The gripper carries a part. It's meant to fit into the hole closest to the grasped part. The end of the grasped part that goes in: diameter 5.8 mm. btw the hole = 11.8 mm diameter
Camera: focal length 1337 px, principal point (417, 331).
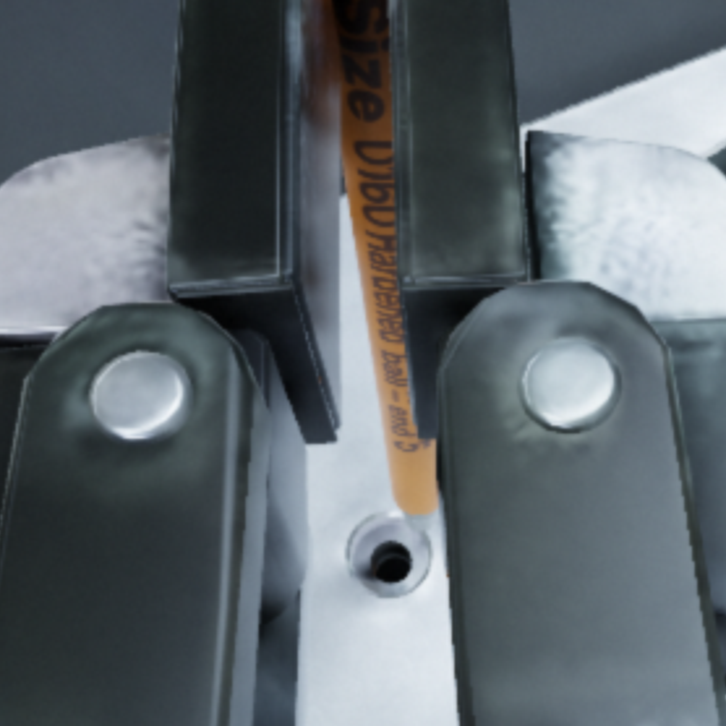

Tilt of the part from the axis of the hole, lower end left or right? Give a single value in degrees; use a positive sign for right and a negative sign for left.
1

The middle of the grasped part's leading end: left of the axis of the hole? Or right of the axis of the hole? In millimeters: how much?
5.0 mm right

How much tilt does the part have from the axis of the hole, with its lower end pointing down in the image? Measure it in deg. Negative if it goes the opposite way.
8

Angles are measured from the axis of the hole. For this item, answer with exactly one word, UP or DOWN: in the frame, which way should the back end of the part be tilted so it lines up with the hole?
DOWN

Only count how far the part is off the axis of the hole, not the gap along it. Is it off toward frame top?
Yes

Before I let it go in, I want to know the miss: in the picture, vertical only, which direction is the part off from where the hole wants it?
Up
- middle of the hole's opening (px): (388, 554)
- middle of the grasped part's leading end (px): (421, 518)
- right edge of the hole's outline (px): (429, 554)
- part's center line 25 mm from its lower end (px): (414, 452)
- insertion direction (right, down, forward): [0.03, 0.34, 0.94]
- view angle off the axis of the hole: 11°
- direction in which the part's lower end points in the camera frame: [0.04, 0.47, 0.88]

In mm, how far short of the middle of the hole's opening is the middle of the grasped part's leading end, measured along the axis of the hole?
Hard to tell when looking along the axis: about 0 to 7 mm. A side view would help.
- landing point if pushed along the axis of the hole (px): (422, 522)
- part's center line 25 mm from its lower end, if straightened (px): (416, 477)
